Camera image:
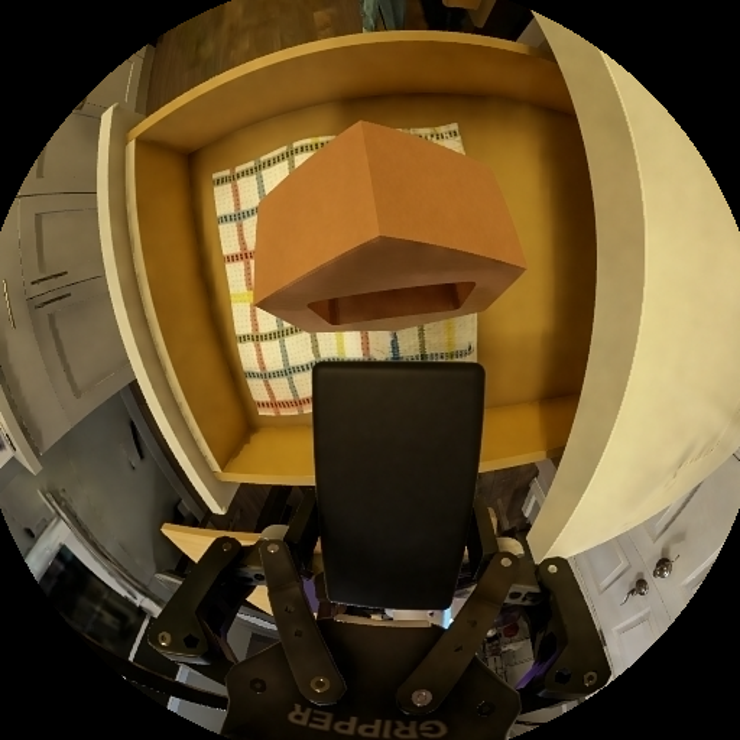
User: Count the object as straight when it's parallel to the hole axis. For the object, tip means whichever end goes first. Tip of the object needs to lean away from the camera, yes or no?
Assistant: Yes

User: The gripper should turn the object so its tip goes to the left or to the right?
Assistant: So the tip goes to the left.
